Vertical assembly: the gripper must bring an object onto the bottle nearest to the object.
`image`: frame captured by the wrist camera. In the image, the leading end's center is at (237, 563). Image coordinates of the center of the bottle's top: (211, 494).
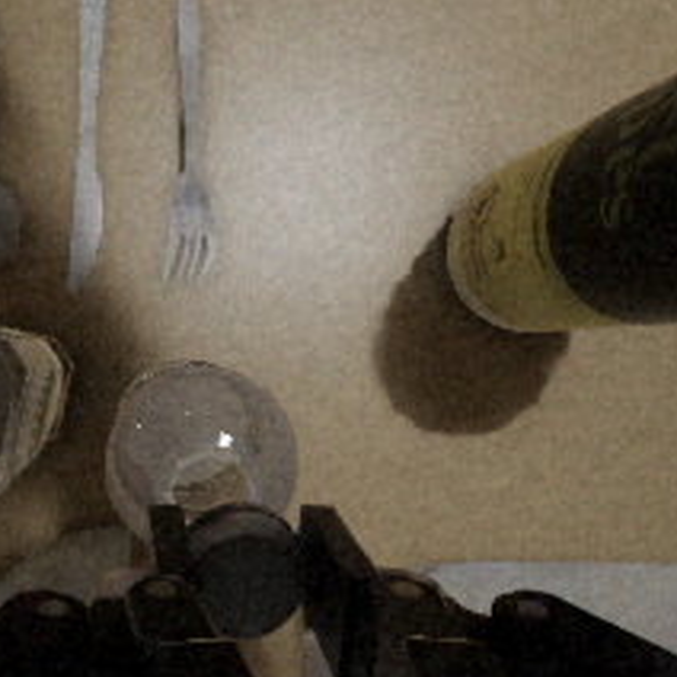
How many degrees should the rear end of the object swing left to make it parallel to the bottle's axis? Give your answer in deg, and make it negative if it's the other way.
3
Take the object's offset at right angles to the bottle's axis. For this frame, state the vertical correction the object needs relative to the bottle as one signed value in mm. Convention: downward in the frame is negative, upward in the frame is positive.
+8 mm
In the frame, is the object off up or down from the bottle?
down
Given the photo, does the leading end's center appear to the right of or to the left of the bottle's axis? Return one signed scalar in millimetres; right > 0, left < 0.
3
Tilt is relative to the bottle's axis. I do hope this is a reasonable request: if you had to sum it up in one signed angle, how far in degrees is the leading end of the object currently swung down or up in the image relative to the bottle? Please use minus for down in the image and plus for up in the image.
+10°
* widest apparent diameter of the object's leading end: 131 px
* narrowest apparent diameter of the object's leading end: 119 px
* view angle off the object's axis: 28 degrees
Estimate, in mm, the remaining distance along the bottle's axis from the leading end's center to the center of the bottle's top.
Can't tell exactly when looking along the axis: about 30 to 52 mm. A look from the side would settle it.
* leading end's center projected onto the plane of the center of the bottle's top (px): (220, 524)
